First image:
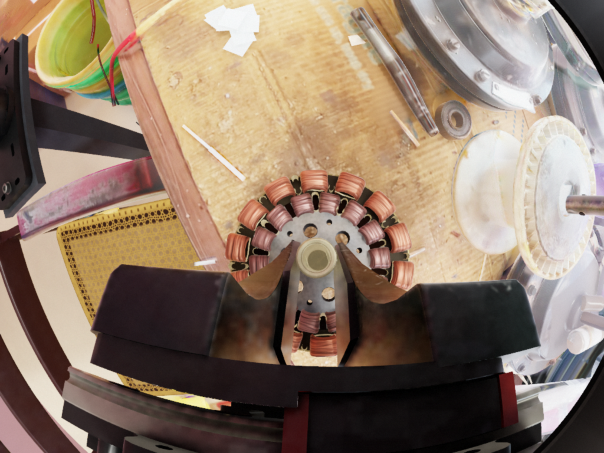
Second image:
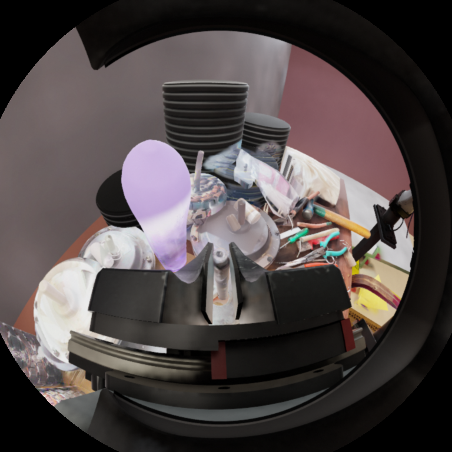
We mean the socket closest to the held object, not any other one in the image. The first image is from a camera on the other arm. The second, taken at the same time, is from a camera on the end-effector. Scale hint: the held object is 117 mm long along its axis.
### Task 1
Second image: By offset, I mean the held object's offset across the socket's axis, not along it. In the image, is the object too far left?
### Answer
No
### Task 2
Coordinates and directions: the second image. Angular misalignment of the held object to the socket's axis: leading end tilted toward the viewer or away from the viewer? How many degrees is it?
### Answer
Away, 1°
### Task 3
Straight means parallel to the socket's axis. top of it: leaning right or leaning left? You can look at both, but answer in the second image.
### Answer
left
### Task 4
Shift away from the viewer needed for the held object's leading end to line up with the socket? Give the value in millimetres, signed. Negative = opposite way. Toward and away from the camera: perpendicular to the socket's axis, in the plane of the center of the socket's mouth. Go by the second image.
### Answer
-1
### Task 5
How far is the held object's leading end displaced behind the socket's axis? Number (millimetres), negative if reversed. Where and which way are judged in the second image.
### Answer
1
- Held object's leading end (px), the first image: [569, 204]
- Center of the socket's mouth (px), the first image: [567, 199]
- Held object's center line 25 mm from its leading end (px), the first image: [595, 205]
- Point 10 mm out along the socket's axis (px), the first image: [577, 200]
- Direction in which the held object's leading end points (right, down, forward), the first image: [-0.11, -0.08, 0.99]
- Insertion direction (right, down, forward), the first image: [-0.07, -0.15, 0.99]
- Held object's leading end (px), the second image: [223, 295]
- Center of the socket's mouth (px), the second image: [219, 296]
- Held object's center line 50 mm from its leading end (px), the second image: [222, 283]
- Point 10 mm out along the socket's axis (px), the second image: [219, 294]
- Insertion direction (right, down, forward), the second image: [-0.08, 0.64, 0.77]
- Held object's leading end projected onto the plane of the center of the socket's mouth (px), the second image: [222, 296]
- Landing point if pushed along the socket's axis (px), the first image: [565, 204]
